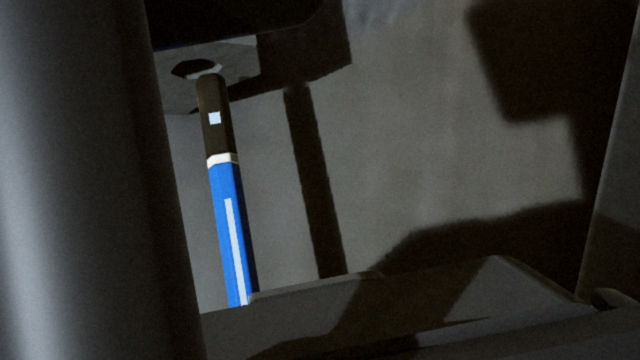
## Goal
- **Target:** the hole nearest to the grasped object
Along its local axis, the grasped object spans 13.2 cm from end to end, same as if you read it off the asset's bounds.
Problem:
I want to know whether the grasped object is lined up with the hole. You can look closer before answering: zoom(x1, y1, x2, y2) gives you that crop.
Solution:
zoom(120, 0, 290, 170)
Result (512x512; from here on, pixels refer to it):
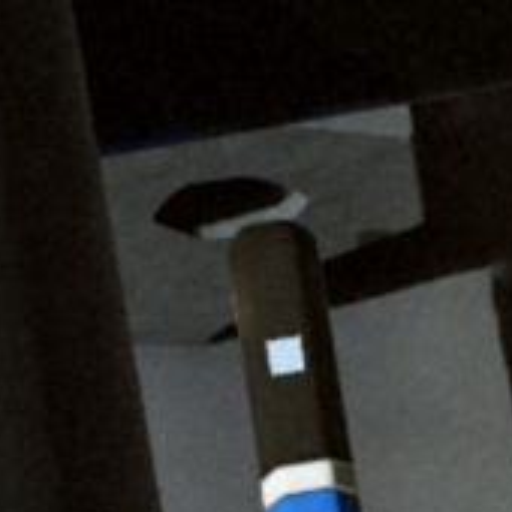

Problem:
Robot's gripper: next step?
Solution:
Shift the grasped object 3.1 mm to the left. Then push it straight in.

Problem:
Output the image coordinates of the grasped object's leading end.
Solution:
[268, 228]

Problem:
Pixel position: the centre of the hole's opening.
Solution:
[230, 209]

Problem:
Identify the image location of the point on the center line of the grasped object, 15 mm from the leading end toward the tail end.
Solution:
[294, 387]

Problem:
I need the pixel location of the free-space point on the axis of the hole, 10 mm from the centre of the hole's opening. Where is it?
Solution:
[244, 314]

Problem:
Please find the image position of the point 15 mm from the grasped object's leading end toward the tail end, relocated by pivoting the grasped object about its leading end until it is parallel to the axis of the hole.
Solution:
[290, 388]

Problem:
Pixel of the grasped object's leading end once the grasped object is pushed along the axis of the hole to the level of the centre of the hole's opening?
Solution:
[264, 197]
